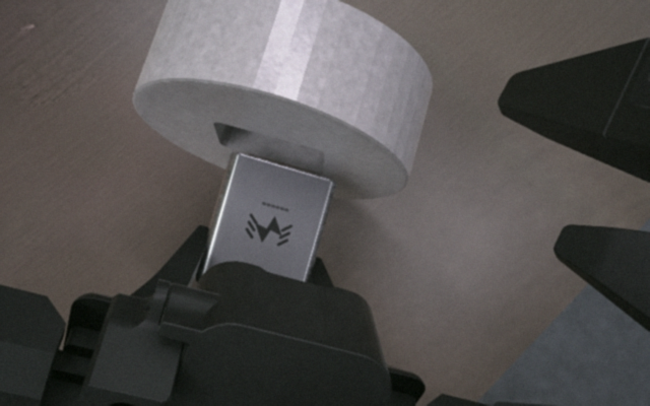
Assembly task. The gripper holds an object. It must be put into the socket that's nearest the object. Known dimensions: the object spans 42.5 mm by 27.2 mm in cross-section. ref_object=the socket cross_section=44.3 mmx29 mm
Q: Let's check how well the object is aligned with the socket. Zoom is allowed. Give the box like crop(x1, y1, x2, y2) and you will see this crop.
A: crop(110, 50, 400, 340)
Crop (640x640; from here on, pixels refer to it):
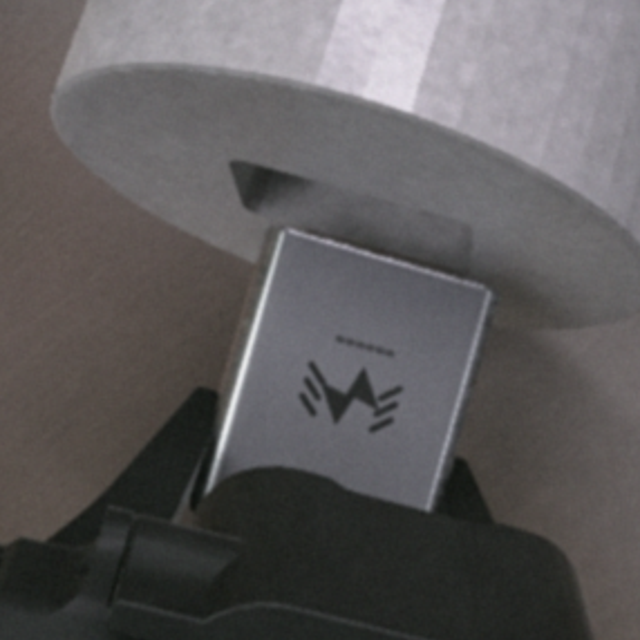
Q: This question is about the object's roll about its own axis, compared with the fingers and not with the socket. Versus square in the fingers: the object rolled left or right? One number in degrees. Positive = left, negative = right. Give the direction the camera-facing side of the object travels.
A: 1
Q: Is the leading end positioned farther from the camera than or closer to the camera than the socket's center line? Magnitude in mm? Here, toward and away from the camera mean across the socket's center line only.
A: Farther, 2.7 mm
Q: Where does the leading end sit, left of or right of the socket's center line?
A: Right
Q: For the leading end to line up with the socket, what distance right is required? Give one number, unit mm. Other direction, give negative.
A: -7.1
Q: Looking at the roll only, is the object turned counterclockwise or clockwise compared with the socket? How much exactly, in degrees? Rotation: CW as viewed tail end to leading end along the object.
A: Clockwise, 12 degrees
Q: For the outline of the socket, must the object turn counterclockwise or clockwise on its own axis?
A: Counterclockwise
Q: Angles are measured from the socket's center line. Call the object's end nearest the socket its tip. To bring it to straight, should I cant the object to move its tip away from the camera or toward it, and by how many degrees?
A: Tip away from the camera, 14°
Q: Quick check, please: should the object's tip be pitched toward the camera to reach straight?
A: No
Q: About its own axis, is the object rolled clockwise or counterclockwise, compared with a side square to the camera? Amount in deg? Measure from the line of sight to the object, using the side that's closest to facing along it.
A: Clockwise, 6 degrees
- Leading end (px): [381, 257]
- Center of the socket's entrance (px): [353, 217]
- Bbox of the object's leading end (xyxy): [265, 222, 506, 291]
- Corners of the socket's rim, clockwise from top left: [226, 156], [474, 224], [469, 273], [244, 210]
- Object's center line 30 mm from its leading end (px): [336, 416]
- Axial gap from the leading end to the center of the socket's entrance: 4.9 mm
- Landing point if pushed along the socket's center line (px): [389, 233]
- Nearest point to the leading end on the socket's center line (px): [345, 242]
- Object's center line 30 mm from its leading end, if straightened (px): [334, 413]
